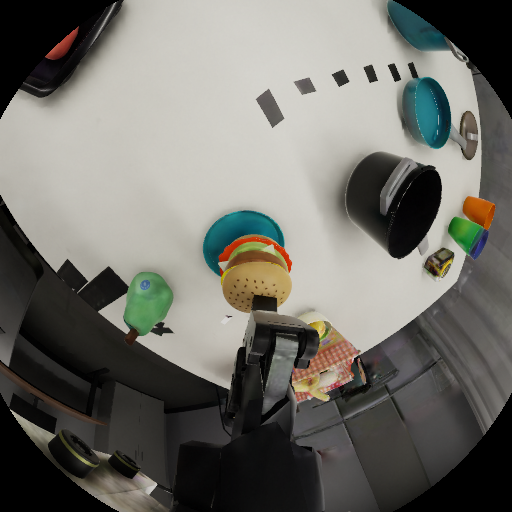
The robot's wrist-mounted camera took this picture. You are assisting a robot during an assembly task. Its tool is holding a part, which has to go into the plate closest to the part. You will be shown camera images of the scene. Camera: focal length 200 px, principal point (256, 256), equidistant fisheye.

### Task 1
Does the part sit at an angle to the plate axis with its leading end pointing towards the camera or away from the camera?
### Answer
towards

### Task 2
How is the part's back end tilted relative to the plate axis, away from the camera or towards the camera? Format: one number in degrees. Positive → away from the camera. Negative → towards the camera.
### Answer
+2

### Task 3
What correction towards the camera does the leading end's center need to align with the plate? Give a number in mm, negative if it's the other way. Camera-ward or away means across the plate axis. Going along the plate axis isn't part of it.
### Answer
+7.2

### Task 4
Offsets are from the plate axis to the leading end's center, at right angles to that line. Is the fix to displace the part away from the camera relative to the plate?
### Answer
No

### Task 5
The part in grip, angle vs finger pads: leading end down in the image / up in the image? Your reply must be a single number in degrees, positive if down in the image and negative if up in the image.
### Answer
-7

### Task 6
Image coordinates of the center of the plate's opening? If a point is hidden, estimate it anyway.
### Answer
(244, 249)

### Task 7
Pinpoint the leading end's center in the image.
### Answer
(254, 259)

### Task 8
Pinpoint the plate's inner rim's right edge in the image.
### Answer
(283, 238)

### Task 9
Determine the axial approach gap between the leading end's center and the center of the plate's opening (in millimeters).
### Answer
14.5 mm

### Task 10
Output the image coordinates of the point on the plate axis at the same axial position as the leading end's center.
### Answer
(246, 256)

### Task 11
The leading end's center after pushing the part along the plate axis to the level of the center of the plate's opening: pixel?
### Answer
(252, 252)
